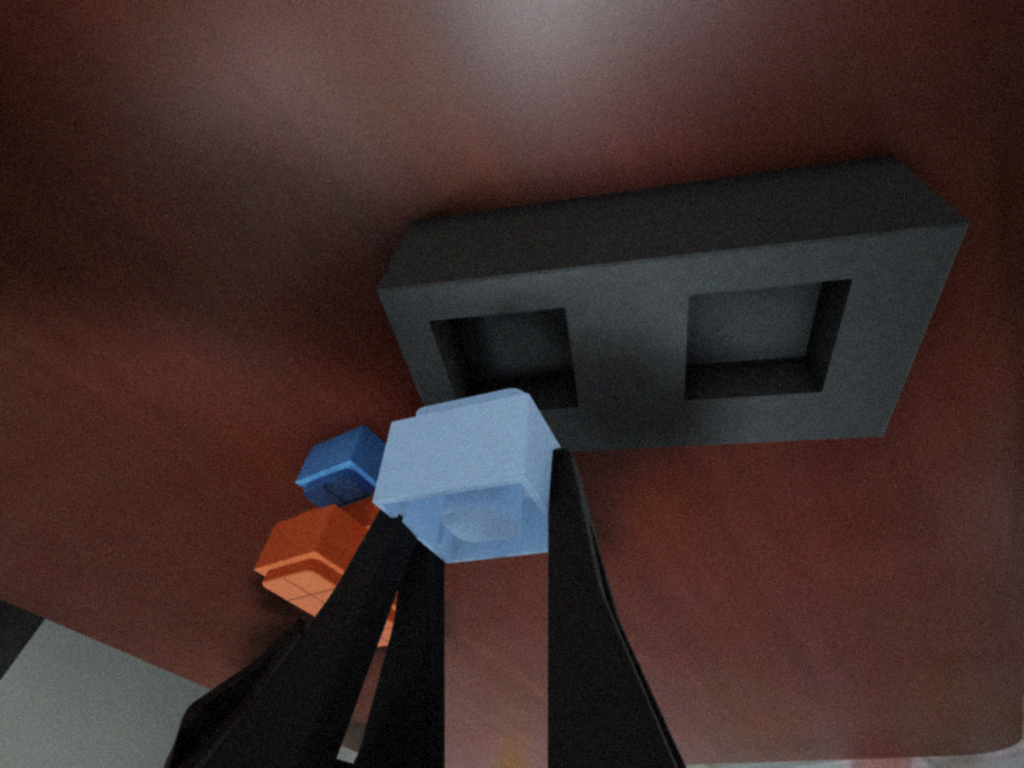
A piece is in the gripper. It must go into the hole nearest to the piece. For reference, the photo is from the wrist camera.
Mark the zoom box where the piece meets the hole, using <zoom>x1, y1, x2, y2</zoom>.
<zoom>330, 250, 680, 600</zoom>
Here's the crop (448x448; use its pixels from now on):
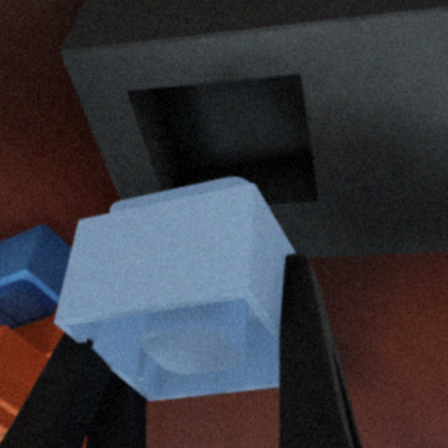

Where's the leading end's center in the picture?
(204, 230)

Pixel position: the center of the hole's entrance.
(227, 149)

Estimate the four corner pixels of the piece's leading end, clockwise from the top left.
(103, 202), (245, 170), (296, 256), (170, 278)

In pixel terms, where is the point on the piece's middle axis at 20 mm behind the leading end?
(194, 331)

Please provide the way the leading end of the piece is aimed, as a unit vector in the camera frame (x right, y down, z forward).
[0.05, -0.77, 0.64]

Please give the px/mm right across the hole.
4.8

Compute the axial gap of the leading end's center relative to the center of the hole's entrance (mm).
24 mm

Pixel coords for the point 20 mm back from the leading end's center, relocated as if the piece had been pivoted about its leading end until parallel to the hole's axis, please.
(188, 323)

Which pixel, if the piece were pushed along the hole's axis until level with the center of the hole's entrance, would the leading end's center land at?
(218, 144)

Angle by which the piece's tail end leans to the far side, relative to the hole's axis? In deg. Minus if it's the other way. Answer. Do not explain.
7

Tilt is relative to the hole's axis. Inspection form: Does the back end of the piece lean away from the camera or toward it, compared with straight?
The back end leans 7° away from the camera.

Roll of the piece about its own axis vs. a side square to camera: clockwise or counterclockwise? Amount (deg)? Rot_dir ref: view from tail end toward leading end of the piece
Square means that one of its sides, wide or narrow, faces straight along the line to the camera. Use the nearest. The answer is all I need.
Counterclockwise, 27 degrees

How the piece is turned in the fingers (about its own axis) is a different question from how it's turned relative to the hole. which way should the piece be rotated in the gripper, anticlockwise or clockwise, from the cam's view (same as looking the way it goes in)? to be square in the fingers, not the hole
clockwise

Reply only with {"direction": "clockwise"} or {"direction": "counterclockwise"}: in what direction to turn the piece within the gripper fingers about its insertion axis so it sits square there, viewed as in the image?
{"direction": "clockwise"}

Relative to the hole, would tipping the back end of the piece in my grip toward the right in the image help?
No

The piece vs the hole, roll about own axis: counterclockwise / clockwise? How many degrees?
Counterclockwise, 11 degrees

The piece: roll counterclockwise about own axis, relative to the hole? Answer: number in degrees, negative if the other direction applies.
11

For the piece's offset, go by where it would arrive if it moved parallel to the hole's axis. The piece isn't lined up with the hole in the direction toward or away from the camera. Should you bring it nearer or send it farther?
Farther

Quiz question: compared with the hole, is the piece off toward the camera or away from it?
Toward it
